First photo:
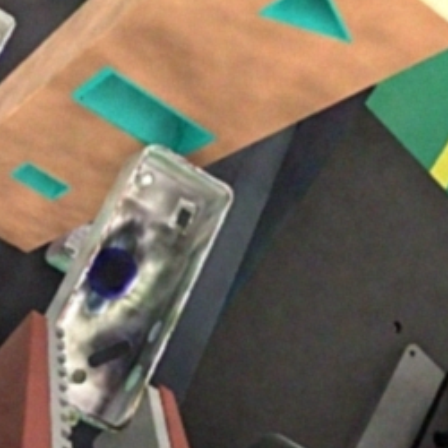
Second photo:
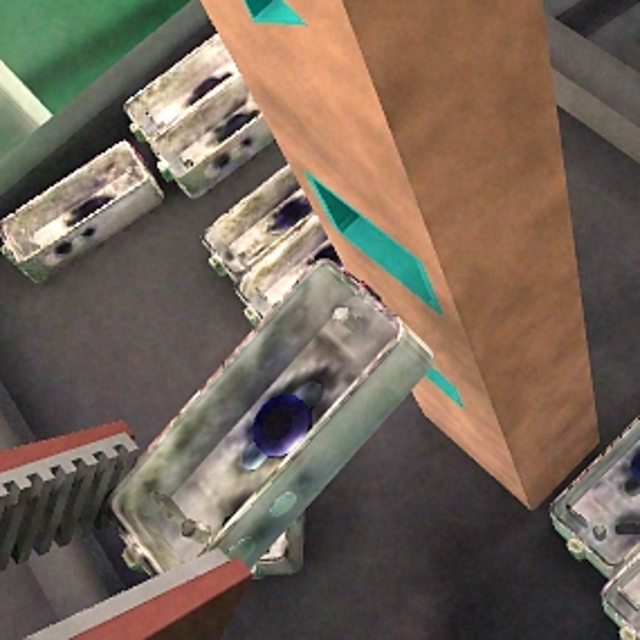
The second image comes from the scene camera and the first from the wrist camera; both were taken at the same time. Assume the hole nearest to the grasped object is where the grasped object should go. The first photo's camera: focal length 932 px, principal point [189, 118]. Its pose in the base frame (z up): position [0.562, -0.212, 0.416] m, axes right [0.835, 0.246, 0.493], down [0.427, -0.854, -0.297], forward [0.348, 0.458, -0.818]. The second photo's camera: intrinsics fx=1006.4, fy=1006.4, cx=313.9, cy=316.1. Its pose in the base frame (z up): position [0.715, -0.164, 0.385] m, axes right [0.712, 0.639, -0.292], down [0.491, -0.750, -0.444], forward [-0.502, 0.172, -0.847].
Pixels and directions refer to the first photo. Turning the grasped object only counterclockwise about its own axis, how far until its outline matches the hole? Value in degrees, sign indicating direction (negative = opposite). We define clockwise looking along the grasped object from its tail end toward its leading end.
-6
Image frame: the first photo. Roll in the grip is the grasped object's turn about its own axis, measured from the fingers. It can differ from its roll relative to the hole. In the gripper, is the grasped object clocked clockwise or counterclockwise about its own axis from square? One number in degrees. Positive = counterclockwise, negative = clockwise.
9
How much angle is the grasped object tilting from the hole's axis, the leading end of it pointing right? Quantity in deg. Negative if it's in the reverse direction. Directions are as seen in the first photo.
4
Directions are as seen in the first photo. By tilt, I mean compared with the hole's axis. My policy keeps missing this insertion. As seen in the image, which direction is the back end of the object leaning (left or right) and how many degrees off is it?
Left, 4 degrees
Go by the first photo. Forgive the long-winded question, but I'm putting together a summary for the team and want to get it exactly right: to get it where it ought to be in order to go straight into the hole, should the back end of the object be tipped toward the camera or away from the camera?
Toward
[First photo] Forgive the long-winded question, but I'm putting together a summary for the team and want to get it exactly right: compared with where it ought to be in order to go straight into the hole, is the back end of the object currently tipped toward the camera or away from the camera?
Away
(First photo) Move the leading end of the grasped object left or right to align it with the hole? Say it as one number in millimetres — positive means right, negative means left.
-13.3
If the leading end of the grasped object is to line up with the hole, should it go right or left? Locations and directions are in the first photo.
Left
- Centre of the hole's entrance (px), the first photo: [142, 116]
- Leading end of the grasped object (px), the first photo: [185, 166]
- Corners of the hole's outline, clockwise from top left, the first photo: [78, 98], [112, 72], [208, 135], [169, 156]
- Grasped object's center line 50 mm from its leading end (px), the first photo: [82, 374]
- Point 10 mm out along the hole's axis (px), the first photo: [125, 152]
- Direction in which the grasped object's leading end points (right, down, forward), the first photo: [0.42, -0.83, 0.36]
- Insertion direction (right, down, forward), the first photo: [0.34, -0.80, 0.49]
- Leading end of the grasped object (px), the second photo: [385, 300]
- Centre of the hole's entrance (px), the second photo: [373, 243]
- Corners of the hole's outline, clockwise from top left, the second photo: [311, 177], [414, 259], [435, 308], [339, 230]
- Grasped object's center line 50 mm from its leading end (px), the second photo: [184, 524]
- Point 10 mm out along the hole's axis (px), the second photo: [333, 282]
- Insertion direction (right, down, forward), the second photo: [0.71, -0.69, 0.12]
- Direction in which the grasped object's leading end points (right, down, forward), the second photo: [0.67, -0.75, -0.02]
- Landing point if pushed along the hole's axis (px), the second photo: [417, 269]
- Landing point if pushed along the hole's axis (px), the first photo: [196, 139]
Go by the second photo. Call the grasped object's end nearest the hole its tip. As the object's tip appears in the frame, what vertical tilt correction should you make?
Tip tilted down
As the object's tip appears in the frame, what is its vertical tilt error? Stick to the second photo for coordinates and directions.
Tip tilted up
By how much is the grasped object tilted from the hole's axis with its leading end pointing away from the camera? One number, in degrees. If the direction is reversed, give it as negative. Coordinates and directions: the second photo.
-8
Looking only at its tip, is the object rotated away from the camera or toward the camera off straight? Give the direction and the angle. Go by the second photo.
Toward the camera, 8°
